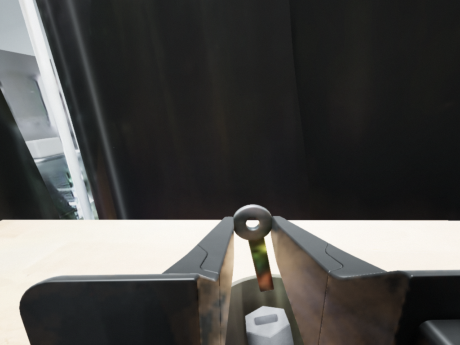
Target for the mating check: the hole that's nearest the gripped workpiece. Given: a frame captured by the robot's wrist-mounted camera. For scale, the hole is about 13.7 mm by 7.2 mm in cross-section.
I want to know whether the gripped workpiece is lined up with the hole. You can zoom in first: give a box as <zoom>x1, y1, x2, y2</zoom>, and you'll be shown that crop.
<zoom>200, 225, 320, 345</zoom>
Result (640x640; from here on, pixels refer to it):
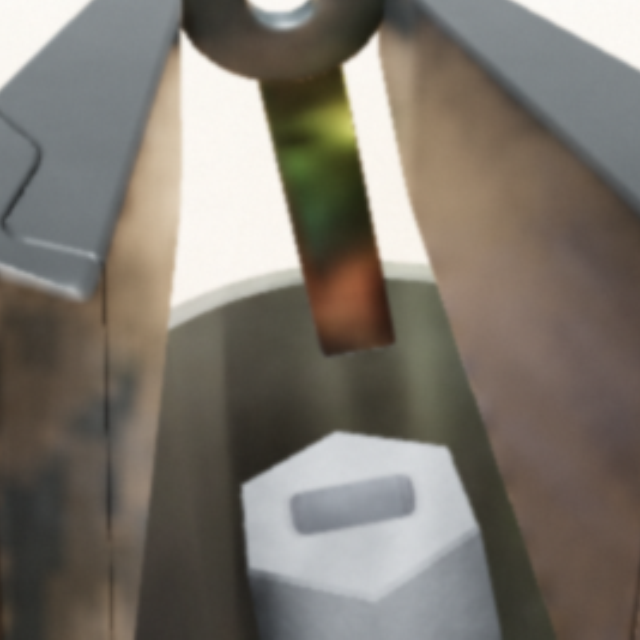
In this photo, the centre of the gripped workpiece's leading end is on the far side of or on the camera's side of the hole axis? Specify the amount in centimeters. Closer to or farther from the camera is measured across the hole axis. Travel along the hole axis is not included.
camera's side, 0.46 cm
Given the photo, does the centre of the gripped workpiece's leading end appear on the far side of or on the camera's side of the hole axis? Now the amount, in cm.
camera's side, 0.46 cm
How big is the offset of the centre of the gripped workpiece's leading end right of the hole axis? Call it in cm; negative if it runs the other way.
0.38
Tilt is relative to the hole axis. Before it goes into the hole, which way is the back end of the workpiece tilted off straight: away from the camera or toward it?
The back end is tilted 23° toward the camera.
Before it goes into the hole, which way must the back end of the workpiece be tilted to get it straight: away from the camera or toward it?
The back end must be tilted 23° away from the camera.
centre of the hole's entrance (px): [352, 504]
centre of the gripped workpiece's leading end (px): [359, 349]
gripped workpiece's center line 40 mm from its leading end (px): [291, 41]
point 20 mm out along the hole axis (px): [317, 319]
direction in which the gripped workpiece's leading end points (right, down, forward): [0.22, 0.91, 0.36]
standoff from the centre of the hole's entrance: 1.85 cm
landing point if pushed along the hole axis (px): [393, 526]
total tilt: 23°
